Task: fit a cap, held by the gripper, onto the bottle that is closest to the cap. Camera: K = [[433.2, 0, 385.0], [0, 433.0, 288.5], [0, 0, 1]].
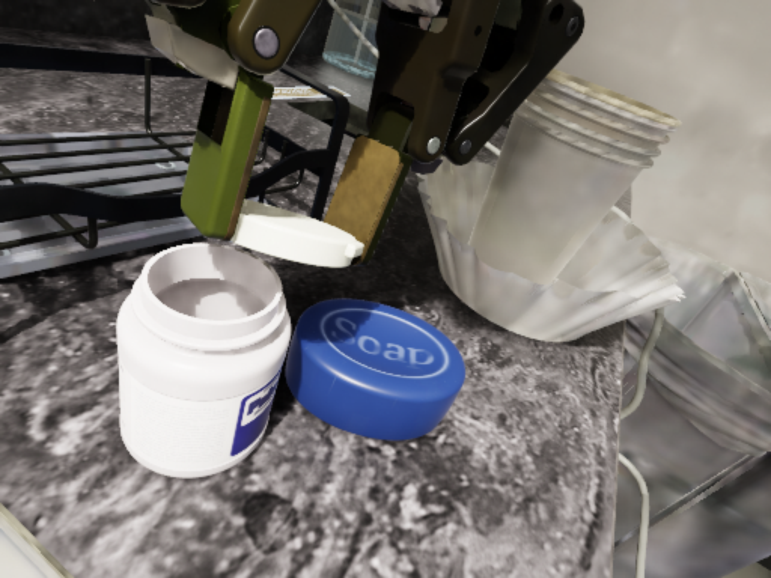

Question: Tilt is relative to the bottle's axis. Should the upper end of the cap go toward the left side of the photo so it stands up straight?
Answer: Yes
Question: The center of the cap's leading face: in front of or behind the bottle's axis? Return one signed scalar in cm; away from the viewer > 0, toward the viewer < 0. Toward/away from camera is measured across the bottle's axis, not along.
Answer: +0.7
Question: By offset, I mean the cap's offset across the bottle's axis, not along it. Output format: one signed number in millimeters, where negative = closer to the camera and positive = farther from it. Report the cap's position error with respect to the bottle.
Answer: 7
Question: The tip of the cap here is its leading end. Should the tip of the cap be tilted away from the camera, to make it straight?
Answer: Yes
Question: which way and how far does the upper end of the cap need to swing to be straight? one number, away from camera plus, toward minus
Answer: -21°
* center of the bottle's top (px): x=216, y=279
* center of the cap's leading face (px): x=279, y=242
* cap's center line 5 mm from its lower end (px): x=283, y=226
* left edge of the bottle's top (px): x=142, y=268
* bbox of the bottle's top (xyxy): [141, 242, 282, 324]
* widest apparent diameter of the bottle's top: 142 px
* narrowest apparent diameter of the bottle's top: 81 px
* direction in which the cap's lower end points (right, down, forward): [-0.31, 0.93, 0.20]
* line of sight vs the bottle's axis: 53 degrees
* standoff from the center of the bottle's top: 1.1 cm
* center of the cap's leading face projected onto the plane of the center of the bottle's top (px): x=272, y=273
